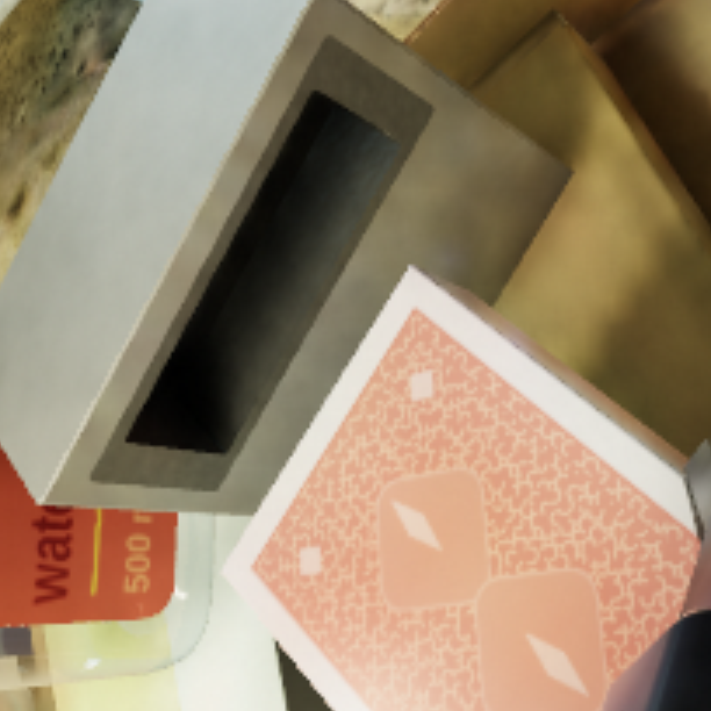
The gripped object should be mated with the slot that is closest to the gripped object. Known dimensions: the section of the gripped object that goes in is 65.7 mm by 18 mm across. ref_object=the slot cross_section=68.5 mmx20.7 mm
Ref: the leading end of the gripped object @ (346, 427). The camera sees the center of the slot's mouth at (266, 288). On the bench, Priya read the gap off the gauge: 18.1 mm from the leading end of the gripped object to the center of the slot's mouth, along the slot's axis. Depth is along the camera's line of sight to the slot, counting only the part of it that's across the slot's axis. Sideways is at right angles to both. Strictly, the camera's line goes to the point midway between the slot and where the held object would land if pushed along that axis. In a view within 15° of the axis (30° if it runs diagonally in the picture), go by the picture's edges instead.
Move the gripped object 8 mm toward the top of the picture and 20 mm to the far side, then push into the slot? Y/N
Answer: No. That move goes the wrong way. Tilt the gripped object's tail end 4° to the near side, pivoting on its leading end. Shift the gripped object 8 mm toward the top of the picture and 20 mm to the near side. Then guide it straight in.
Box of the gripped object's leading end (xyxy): [215, 262, 469, 571]
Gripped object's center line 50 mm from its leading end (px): (531, 604)
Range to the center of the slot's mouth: 16.2 cm
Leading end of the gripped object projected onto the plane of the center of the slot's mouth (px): (295, 376)
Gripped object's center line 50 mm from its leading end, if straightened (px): (521, 602)
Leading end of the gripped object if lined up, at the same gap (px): (320, 338)
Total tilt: 4°
